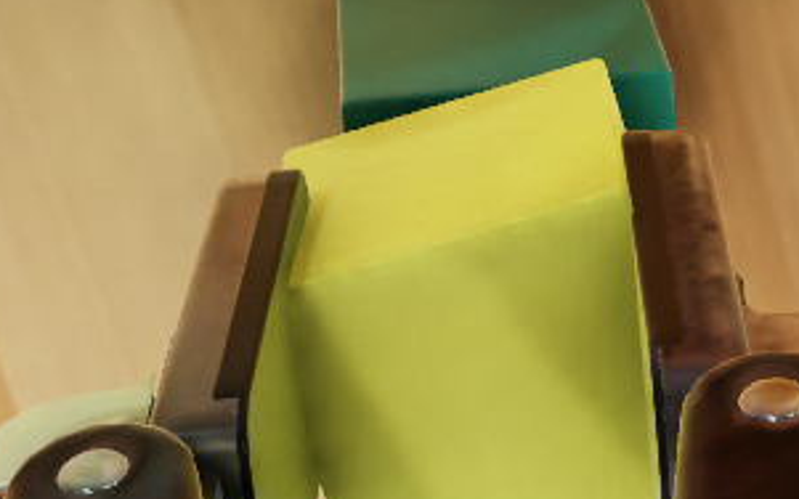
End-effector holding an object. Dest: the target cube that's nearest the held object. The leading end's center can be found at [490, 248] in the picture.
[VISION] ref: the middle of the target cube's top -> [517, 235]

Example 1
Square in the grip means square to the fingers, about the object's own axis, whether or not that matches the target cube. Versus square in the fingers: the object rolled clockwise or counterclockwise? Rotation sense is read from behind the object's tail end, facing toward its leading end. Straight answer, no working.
counterclockwise
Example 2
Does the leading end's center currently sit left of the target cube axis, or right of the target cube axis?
left
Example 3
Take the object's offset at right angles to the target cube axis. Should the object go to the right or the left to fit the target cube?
It should go to the right.
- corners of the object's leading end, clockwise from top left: [282, 149], [602, 53], [691, 343], [382, 436]
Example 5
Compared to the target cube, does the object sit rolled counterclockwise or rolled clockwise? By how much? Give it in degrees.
13° counterclockwise
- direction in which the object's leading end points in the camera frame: [-0.08, -0.22, 0.97]
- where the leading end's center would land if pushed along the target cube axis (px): [487, 232]
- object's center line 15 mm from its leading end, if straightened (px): [504, 339]
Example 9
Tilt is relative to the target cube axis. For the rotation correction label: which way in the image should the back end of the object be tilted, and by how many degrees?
Right, 3°
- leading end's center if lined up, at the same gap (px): [520, 251]
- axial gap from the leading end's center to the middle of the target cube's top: 3 mm
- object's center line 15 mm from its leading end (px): [492, 325]
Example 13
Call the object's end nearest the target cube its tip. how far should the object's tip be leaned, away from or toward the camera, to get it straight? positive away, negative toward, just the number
-6°
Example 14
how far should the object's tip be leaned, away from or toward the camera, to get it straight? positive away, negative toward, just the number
-6°
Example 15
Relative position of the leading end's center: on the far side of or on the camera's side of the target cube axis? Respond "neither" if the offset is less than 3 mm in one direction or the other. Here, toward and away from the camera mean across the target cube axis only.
neither
